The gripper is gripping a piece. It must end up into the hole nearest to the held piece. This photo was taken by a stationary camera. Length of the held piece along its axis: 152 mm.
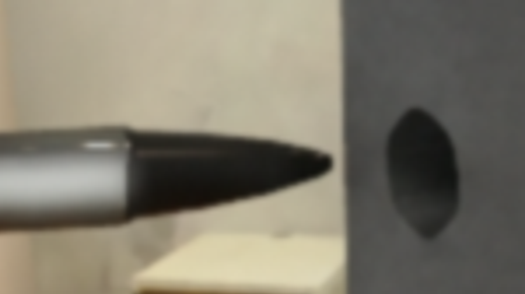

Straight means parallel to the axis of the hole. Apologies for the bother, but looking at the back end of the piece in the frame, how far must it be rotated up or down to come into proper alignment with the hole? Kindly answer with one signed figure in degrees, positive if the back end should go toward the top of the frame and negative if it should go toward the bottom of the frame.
-6.2°
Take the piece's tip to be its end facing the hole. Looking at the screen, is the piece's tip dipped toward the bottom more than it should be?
Yes
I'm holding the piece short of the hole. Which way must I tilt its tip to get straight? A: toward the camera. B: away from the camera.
B
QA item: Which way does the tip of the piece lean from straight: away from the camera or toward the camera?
The tip leans 13.5° toward the camera.
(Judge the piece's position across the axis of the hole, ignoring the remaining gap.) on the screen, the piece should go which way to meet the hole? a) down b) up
a
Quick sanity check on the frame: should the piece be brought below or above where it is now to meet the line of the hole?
Below
